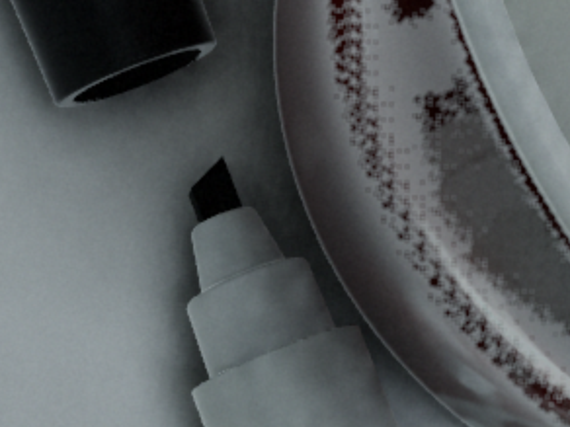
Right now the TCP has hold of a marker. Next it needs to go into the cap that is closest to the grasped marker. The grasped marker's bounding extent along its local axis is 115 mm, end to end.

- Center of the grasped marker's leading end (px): (206, 164)
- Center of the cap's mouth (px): (136, 74)
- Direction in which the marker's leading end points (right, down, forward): [-0.37, -0.87, 0.33]
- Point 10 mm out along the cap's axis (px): (173, 171)
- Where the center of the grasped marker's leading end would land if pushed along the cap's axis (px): (169, 65)

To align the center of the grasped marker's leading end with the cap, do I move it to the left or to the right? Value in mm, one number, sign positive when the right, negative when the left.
-3

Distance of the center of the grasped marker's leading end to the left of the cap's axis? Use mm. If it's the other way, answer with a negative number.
-3

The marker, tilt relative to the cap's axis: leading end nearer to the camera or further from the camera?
Further

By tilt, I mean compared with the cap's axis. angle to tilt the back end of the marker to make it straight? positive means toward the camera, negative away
-8°
